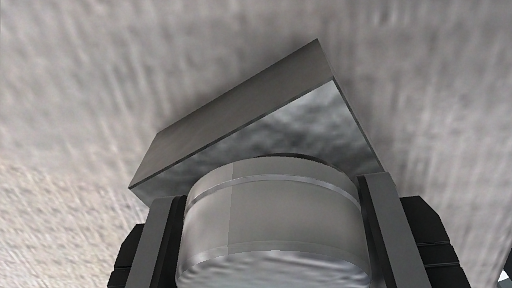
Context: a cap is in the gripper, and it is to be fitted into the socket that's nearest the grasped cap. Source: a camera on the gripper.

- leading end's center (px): (272, 209)
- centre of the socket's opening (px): (283, 215)
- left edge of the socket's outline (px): (207, 217)
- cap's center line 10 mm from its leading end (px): (273, 249)
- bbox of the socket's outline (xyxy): [206, 152, 361, 264]
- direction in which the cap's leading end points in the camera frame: [0.00, -0.75, 0.66]
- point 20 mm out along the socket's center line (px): (285, 274)
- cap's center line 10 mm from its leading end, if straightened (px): (273, 242)
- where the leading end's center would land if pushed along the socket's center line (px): (272, 175)
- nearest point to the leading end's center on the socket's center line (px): (284, 251)
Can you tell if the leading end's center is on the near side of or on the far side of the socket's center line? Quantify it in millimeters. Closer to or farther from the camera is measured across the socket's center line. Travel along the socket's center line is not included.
15.5 mm to the near side
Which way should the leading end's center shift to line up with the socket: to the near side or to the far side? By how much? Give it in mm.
15.5 mm to the far side
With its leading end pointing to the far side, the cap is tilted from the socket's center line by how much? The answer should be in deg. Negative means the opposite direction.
-16
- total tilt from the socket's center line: 16 degrees
